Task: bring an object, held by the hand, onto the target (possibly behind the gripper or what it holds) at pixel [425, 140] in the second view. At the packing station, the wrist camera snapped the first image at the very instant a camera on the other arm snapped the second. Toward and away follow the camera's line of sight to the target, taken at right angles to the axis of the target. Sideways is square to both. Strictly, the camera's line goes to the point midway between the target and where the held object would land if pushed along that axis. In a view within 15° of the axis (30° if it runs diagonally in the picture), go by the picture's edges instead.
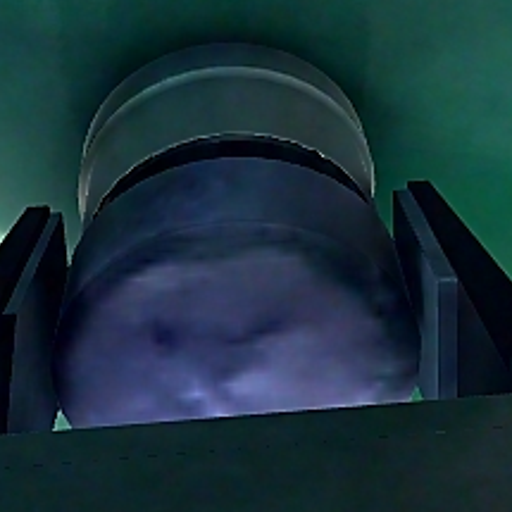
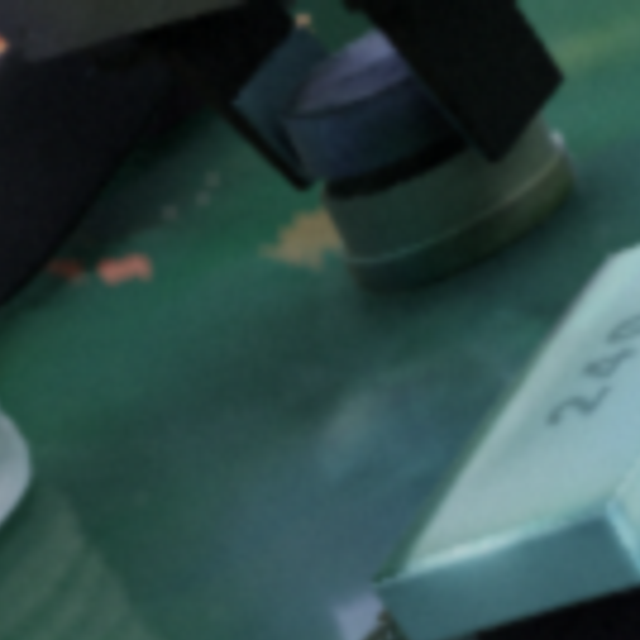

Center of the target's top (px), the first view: (233, 255)
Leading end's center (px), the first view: (236, 296)
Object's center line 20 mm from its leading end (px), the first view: (239, 378)
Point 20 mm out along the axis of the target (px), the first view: (239, 331)
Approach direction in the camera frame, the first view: [-0.11, -0.50, 0.86]
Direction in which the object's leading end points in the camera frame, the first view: [-0.08, -0.49, 0.87]
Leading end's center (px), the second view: (420, 111)
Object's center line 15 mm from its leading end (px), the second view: (400, 67)
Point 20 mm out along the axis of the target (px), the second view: (397, 82)
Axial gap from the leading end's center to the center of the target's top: 8.4 mm
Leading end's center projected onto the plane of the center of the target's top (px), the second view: (431, 135)
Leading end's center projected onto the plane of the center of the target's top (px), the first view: (234, 265)
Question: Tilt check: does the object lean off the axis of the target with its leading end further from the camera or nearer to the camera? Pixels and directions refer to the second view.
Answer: Further
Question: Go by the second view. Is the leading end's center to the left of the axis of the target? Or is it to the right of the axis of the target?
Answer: Right
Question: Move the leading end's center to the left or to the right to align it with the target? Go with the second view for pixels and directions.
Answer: Left
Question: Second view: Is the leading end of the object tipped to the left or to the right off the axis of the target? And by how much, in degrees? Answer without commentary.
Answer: 0°
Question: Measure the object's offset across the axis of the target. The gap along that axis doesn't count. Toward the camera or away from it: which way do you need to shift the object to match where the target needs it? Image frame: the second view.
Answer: Toward
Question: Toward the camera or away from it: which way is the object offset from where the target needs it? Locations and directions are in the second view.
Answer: Away
